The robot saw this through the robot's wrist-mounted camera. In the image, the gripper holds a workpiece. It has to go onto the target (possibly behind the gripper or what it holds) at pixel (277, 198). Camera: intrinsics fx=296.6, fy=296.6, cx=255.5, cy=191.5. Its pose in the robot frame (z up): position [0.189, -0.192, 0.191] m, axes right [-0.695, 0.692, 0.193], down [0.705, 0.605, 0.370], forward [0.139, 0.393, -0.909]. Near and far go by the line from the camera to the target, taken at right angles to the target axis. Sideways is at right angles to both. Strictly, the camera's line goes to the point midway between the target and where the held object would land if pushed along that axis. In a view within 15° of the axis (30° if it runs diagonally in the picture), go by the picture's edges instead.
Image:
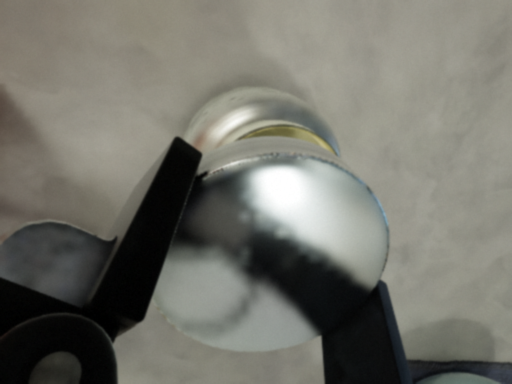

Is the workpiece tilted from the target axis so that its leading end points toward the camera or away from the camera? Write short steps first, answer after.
Leading end at x=264, y=241
10 mm back along its center line: x=270, y=264
If it were straight, that would be at x=273, y=261
The difference has a component of 1.2 px away from the camera
At about 3.08 px/mm, that's 1.2 / 3.08 = 0.4 mm
Its tail end leans asin(0.4 / 10) = 2° that way, so its leading end points toward the camera
Final answer: Toward
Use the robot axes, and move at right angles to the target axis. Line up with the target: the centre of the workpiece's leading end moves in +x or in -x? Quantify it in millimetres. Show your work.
Move right ≈ 11.1 mm, along [-0.95, 0.31, 0.00]
Move away from the camera ≈ 6.7 mm, along [0.31, 0.95, 0.00]
x: 11.1 × -0.95 + 6.7 × 0.31 = -8.5 mm
Final answer: -x, 8.5 mm
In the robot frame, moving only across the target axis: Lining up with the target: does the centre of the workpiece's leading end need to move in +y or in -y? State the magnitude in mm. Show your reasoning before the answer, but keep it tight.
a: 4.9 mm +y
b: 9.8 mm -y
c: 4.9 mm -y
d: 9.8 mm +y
Move right ≈ 11.1 mm, along [-0.95, 0.31, 0.00]
Move away from the camera ≈ 6.7 mm, along [0.31, 0.95, 0.00]
y: 11.1 × 0.31 + 6.7 × 0.95 = 9.8 mm
Final answer: d
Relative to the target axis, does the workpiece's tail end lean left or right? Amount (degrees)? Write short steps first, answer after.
Leading end at x=264, y=241
10 mm back along its center line: x=270, y=264
If it were straight, that would be at x=273, y=261
The difference has a component of 3.2 px left
At about 3.79 px/mm, that's 3.2 / 3.79 = 0.8 mm
Its tail end leans asin(0.8 / 10) = 5° that way, so its leading end points right
Final answer: Left, 5°
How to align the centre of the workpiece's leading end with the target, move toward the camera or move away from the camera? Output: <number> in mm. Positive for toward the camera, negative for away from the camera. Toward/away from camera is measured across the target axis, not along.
-6.7
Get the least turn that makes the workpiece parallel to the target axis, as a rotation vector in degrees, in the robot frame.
[1, -5, 0]
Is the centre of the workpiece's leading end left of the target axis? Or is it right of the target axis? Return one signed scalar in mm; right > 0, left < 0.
-11.1
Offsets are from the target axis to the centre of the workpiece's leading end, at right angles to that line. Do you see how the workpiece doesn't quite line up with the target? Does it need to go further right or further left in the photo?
It needs to go further right.
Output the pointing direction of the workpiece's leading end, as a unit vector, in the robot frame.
[-0.09, -0.01, -1.00]
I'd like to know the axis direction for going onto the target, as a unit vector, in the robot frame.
[0.00, 0.00, -1.00]
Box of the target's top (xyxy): [203, 123, 345, 259]
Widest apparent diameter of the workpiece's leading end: 220 px
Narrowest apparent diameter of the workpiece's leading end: 180 px
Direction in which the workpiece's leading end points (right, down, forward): [-0.14, -0.44, 0.89]
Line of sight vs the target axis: 28°
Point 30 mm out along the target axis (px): x=302, y=235
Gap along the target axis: 33.0 mm
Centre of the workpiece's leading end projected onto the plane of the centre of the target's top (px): x=246, y=198
